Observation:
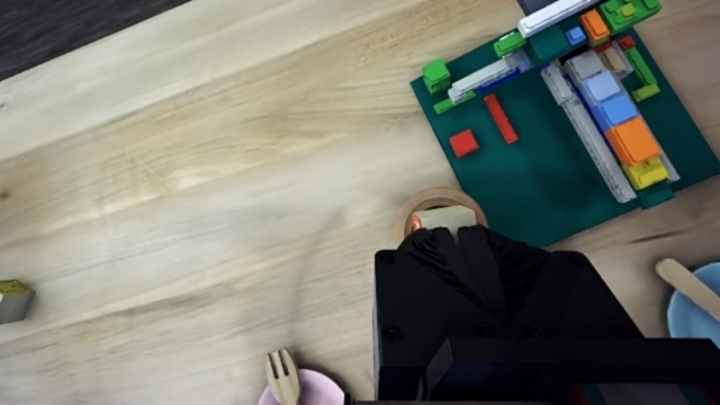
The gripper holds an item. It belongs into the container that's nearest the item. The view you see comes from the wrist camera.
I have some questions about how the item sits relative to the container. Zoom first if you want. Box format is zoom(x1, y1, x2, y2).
zoom(360, 170, 490, 300)
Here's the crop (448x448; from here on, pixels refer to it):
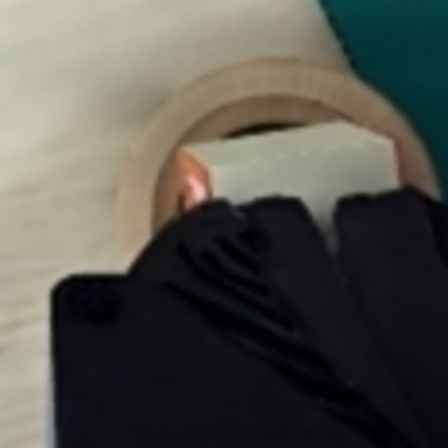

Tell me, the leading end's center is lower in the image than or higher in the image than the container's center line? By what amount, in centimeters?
0.00 cm
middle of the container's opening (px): [275, 216]
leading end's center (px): [274, 214]
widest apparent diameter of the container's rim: 251 px
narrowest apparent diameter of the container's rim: 242 px
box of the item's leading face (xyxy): [177, 120, 370, 308]
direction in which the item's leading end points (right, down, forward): [-0.01, -0.09, 1.00]
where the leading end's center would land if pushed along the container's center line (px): [274, 216]
